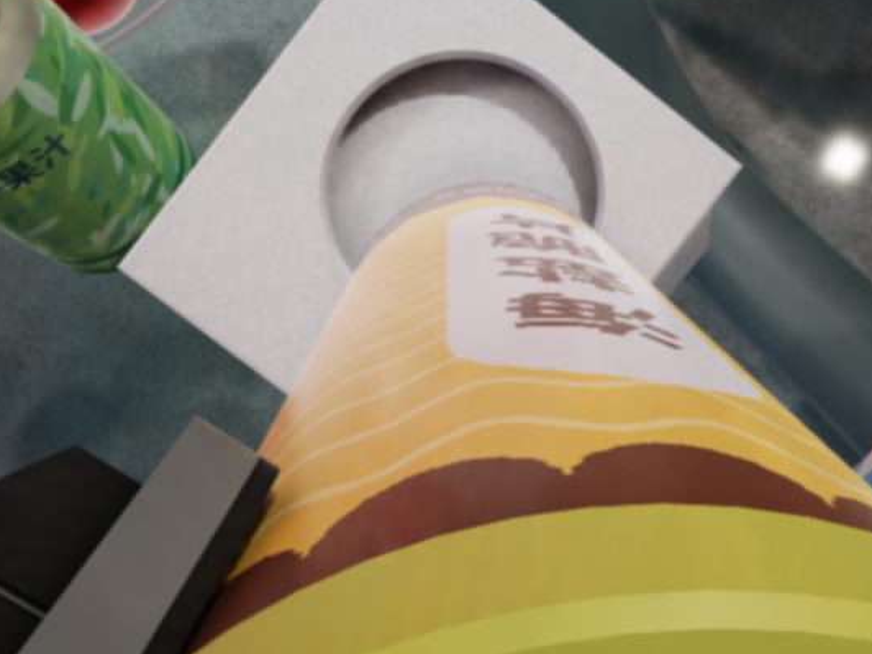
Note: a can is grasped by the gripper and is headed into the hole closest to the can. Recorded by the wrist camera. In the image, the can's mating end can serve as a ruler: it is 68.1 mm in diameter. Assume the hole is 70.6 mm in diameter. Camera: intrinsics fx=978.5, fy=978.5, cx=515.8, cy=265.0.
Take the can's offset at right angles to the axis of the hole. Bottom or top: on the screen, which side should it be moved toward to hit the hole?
top

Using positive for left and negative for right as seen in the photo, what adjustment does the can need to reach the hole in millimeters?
+6 mm

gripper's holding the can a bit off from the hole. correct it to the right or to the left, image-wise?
to the left

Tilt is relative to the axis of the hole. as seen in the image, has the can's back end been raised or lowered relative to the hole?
it's been lowered.

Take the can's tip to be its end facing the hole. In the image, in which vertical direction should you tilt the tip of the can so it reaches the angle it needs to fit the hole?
Down

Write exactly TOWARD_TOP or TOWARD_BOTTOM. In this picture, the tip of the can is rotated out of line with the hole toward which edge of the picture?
TOWARD_TOP
